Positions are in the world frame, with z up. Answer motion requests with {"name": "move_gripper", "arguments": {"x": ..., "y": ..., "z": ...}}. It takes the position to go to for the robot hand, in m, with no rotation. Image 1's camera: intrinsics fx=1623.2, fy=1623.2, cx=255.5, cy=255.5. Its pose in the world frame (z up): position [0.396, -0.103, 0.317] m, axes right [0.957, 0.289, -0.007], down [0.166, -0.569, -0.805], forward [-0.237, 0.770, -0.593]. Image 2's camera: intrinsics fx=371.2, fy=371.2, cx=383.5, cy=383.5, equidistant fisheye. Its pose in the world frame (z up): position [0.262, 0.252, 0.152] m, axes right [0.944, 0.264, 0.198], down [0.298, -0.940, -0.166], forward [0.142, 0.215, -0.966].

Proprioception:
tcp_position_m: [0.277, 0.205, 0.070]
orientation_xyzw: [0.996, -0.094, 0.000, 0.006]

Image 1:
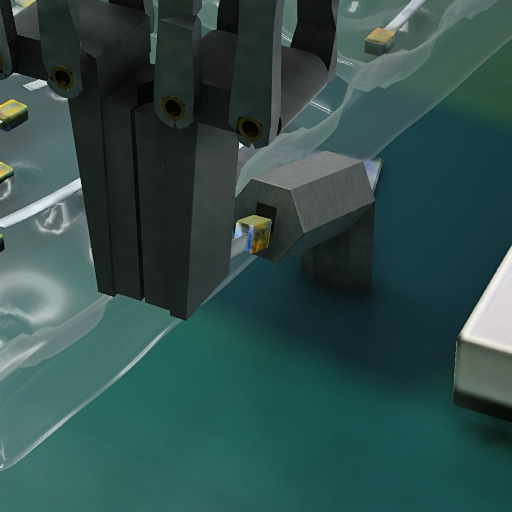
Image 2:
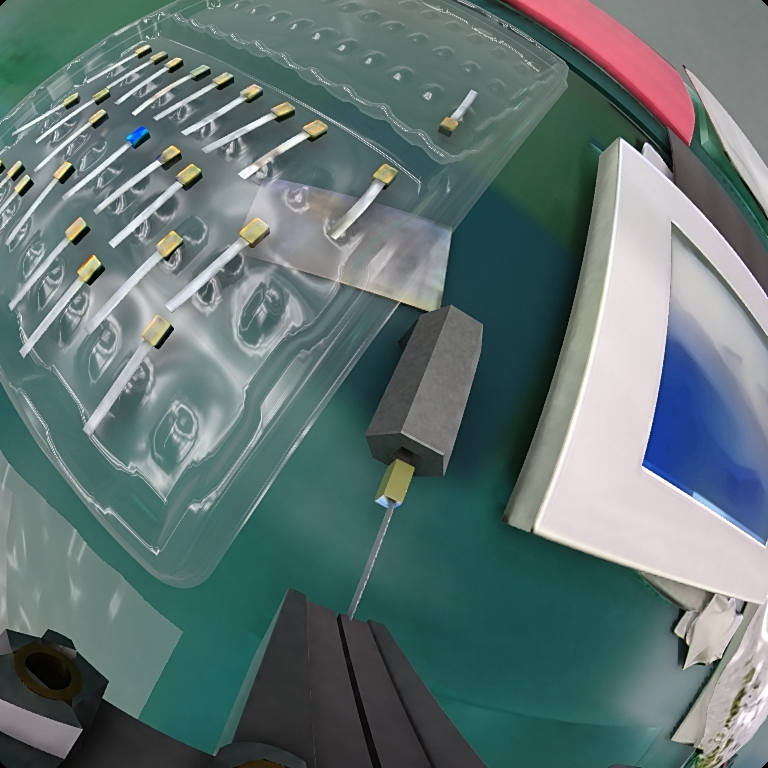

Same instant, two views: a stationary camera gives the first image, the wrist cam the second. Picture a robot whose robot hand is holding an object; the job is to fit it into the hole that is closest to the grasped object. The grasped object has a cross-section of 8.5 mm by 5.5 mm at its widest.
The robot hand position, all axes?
[0.277, 0.205, 0.070]

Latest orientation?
[0.996, -0.094, 0.000, 0.006]
